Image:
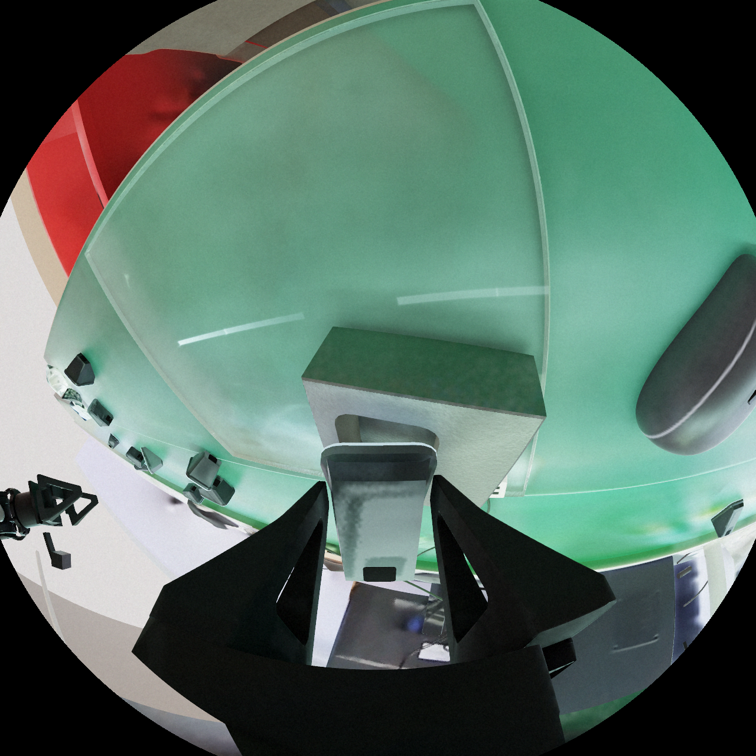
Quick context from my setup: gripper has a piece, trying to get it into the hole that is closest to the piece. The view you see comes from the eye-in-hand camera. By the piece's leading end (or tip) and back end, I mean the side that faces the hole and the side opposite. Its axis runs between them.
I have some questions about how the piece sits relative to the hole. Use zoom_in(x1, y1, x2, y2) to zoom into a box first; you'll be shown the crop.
zoom_in(290, 300, 610, 620)
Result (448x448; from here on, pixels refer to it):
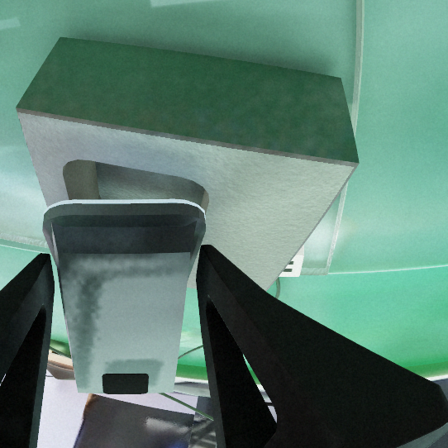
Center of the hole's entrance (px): (134, 229)
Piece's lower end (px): (124, 253)
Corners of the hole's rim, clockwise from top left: (57, 154), (214, 182), (186, 277), (83, 256)
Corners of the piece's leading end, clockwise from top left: (37, 195), (210, 194), (180, 286), (70, 287)
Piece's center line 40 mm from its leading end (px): (125, 374)
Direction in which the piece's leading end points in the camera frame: [0.00, -0.71, 0.71]
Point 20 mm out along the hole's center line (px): (119, 280)
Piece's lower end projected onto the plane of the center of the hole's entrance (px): (132, 224)
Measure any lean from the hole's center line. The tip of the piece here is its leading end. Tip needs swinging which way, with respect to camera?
Toward the camera.
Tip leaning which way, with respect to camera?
Away from the camera.
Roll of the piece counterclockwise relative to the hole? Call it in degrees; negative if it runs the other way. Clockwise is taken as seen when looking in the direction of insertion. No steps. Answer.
-1
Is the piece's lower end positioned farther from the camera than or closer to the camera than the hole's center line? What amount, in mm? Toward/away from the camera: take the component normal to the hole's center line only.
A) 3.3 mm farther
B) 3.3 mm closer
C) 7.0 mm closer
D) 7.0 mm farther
B
